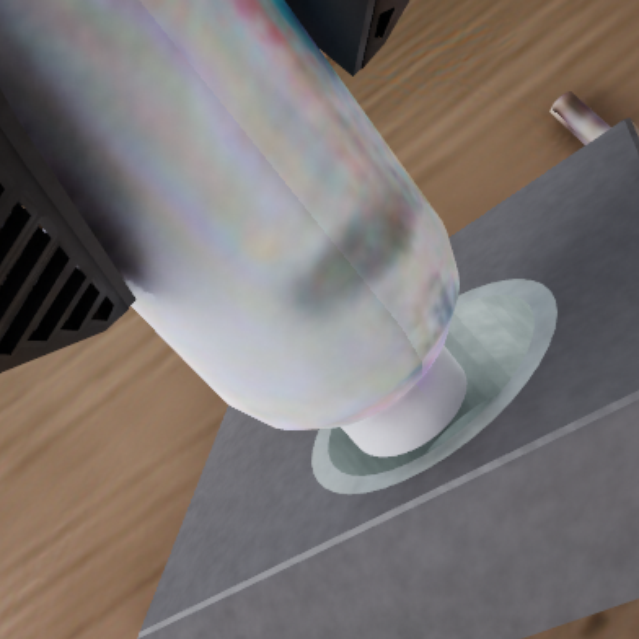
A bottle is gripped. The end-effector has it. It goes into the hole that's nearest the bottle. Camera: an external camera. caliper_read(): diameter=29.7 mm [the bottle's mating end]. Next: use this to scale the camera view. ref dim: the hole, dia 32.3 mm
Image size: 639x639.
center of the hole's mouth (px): [423, 382]
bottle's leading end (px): [408, 406]
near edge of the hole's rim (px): [466, 426]
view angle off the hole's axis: 65°
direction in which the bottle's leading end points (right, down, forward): [0.64, 0.64, 0.43]
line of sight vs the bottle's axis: 54°
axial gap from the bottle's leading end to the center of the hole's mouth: 3.5 mm
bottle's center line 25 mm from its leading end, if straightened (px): [271, 258]
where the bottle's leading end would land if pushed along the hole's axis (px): [426, 425]

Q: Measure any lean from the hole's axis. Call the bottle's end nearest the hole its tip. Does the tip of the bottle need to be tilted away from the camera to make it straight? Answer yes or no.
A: no

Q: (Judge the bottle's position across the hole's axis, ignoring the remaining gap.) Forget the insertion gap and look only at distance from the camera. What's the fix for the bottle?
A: Move it away from the camera.
